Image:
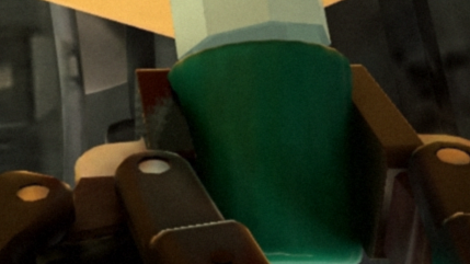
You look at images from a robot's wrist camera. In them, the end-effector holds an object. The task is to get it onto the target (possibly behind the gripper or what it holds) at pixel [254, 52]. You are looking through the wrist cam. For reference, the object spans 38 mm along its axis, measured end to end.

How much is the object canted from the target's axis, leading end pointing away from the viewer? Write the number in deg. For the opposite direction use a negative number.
0

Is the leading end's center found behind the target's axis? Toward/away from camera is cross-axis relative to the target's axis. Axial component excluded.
yes

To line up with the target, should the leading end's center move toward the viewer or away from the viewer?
toward
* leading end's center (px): (257,68)
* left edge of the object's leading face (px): (167,74)
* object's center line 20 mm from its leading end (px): (262,170)
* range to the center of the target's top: 16.3 cm
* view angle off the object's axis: 72°
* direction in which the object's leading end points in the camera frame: [-0.01, -0.97, 0.23]
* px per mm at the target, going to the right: 5.4
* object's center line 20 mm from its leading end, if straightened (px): (274,168)
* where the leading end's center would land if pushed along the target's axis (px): (255,56)
